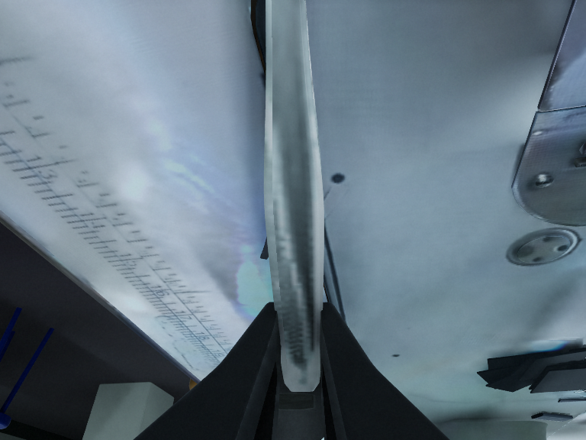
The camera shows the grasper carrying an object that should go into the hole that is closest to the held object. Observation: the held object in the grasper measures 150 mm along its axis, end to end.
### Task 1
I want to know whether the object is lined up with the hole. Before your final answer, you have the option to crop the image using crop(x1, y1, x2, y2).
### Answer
crop(220, 290, 370, 440)
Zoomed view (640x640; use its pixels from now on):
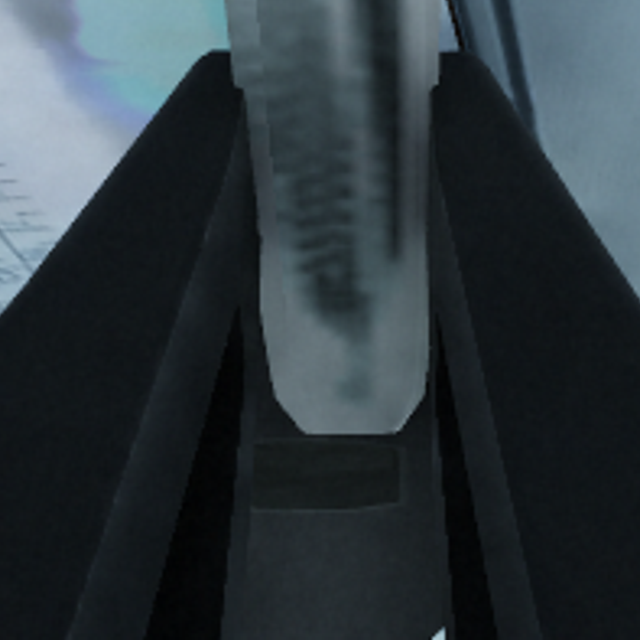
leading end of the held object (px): [350, 411]
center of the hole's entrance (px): [315, 475]
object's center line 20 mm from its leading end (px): [346, 273]
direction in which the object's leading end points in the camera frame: [0.03, 0.74, 0.67]
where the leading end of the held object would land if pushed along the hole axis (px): [350, 402]
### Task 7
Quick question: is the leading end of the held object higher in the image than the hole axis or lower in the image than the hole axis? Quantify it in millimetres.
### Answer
5.2 mm higher
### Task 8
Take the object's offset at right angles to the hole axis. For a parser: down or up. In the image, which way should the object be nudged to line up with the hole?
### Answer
down
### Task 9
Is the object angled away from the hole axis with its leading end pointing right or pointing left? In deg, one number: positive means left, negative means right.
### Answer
-0.5
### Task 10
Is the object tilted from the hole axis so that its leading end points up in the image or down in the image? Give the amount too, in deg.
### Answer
34.7° down
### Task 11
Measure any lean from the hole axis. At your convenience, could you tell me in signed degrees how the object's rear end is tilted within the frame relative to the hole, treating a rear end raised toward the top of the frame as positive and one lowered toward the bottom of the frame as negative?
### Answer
+34.7°
